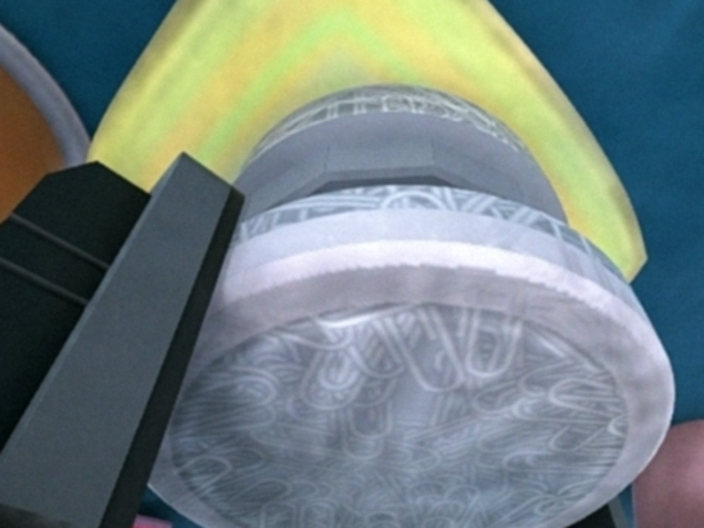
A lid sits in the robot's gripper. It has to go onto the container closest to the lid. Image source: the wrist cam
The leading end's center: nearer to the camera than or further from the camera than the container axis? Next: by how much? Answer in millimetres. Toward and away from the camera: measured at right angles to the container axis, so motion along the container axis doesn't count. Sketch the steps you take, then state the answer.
Leading end at [402, 396], container at [395, 315]
Gap along the axis ≈ 20.9 mm
Pushed straight on, it lands at [400, 289]
Its miss has a component of 25.8 px nearer to the camera
Scale that way ≈ 4.47 px/mm
Offset = 25.8 / 4.47 = 5.8 mm
=> nearer, 5.8 mm
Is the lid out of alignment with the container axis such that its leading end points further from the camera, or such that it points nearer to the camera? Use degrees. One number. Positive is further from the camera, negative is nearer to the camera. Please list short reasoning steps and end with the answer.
If it were straight, the lid would be seen about 53° from end-on
It's seen about 52° from end-on
Its back end leans 53 - 52 = 1° nearer to the camera, so its leading end points further from the camera
=> 1
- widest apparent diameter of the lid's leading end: 500 px
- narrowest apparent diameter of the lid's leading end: 322 px
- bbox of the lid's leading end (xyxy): [143, 185, 643, 509]
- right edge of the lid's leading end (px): [635, 388]
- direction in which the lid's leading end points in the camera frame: [-0.06, -0.68, 0.73]
